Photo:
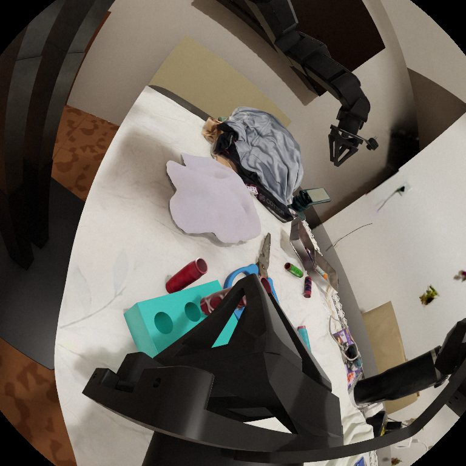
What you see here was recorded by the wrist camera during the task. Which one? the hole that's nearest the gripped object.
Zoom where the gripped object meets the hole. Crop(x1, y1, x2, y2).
crop(160, 240, 260, 340)
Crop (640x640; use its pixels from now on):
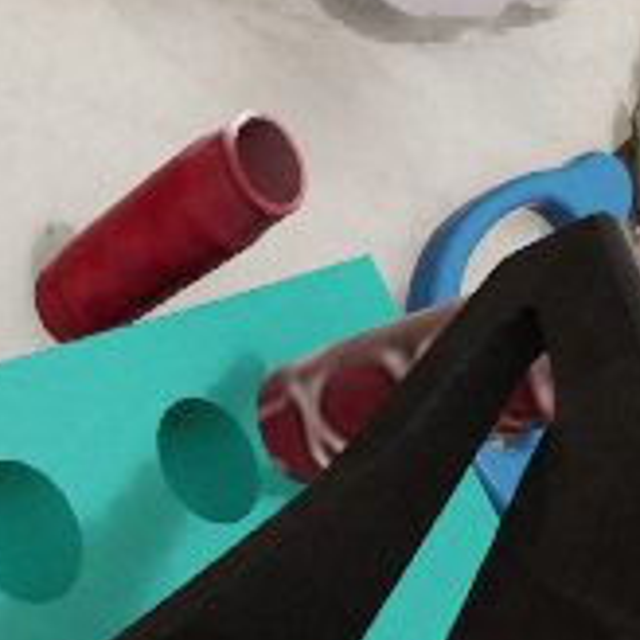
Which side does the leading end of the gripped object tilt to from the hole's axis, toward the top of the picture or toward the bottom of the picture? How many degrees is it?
6 deg up
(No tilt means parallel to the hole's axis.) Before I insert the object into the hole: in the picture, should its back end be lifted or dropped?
Lifted
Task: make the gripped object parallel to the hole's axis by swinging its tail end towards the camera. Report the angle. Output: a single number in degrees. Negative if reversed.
3
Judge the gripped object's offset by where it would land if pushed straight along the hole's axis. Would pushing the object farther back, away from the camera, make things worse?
Yes
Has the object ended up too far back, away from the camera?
Yes
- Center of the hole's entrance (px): (209, 460)
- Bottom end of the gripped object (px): (295, 425)
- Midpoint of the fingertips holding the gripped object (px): (603, 289)
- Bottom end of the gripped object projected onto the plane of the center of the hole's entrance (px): (249, 447)
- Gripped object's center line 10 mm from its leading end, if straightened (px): (344, 403)
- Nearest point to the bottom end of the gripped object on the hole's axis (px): (254, 439)
